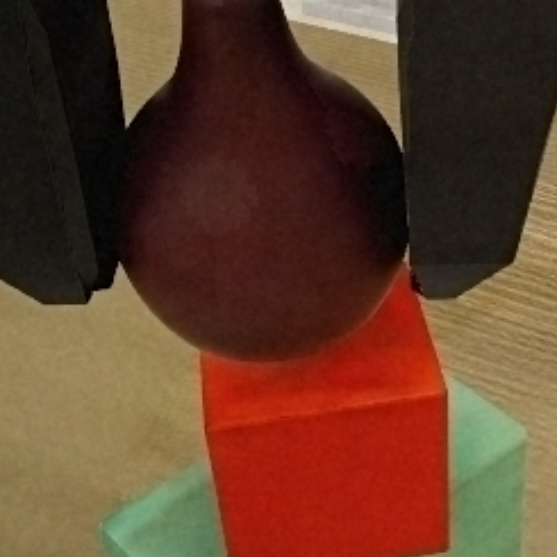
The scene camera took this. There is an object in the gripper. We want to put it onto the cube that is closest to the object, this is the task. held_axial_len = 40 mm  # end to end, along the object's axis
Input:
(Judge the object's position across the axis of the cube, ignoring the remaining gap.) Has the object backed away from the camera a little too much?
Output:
No

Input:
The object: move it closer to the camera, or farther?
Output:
Farther

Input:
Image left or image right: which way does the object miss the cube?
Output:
Image left

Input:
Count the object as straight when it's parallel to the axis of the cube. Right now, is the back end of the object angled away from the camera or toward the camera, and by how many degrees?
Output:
Toward the camera, 12 degrees

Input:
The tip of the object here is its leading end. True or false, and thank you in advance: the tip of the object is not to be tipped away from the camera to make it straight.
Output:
True

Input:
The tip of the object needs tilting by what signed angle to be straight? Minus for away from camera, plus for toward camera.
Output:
+12°
